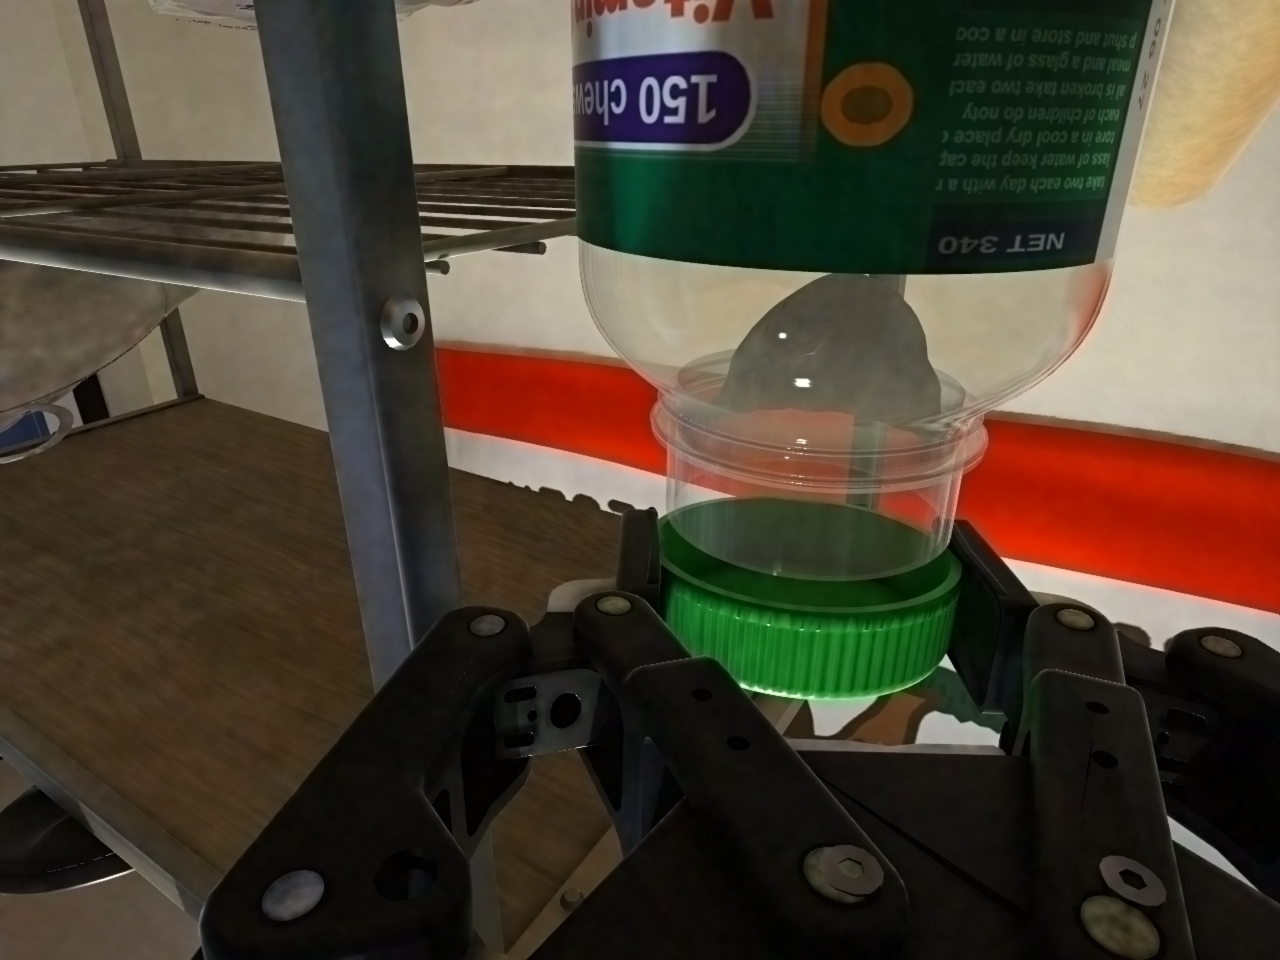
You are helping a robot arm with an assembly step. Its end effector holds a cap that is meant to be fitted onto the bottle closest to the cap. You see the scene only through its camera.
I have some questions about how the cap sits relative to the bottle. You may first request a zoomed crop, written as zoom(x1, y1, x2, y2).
zoom(550, 260, 1000, 710)
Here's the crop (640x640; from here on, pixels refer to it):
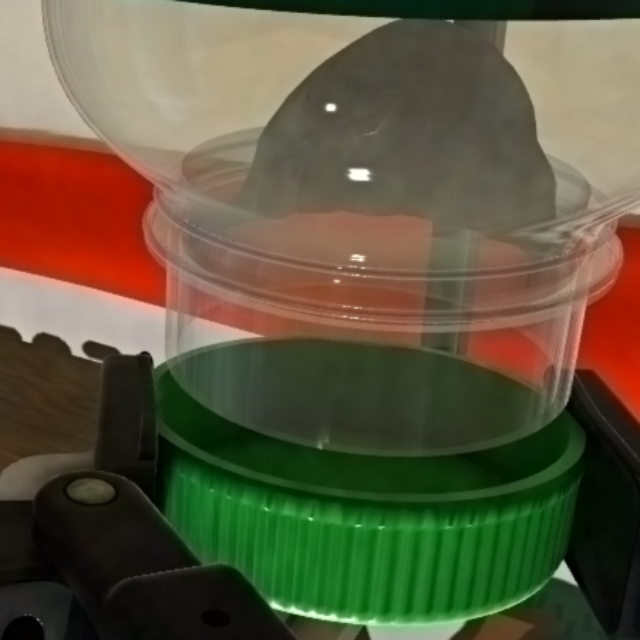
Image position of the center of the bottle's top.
[361, 357]
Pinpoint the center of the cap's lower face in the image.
[354, 403]
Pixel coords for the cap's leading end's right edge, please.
[586, 427]
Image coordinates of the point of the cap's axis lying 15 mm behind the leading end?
[345, 503]
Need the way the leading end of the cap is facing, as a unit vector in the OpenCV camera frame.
[0.03, -0.95, -0.30]
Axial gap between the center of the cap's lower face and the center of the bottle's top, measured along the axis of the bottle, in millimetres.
10.0 mm
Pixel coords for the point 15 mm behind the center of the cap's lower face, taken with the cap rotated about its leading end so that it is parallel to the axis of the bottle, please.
[346, 497]
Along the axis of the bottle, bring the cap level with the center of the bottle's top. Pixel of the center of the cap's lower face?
[360, 336]
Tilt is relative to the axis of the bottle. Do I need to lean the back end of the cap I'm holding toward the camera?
No.
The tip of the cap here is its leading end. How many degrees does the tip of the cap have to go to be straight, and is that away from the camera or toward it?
7°, toward the camera
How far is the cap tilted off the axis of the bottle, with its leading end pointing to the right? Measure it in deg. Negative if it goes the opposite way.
0
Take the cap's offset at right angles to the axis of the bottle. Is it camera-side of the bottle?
No.
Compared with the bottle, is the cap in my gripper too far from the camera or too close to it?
It's too far from the camera.
